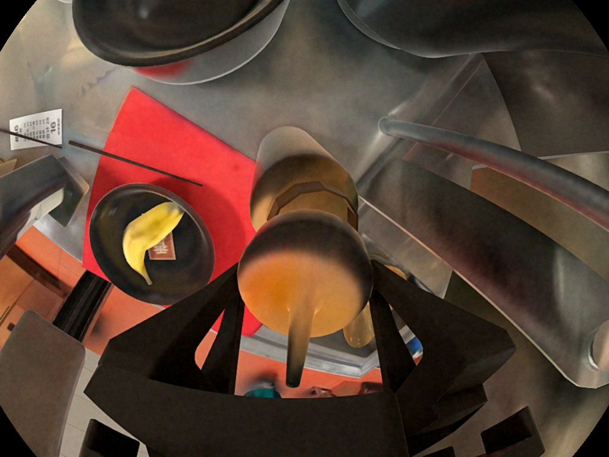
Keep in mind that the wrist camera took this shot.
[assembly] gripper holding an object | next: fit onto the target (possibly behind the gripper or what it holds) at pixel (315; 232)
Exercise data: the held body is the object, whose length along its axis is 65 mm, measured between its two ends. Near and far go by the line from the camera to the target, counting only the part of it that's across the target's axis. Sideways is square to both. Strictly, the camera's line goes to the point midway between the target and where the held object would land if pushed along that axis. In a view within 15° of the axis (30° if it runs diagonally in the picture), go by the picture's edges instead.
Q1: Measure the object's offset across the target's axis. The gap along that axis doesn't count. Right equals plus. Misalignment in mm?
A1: -12 mm
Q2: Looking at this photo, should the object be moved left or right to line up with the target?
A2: It should be moved right.
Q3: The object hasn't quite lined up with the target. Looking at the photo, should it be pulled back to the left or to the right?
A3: It should be pulled back to the right.
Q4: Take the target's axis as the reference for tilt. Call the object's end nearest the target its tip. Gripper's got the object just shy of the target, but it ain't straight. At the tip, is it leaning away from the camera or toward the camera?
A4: Away
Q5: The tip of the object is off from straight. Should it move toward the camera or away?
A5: toward
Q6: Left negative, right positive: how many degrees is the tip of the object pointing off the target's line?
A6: 8.4°
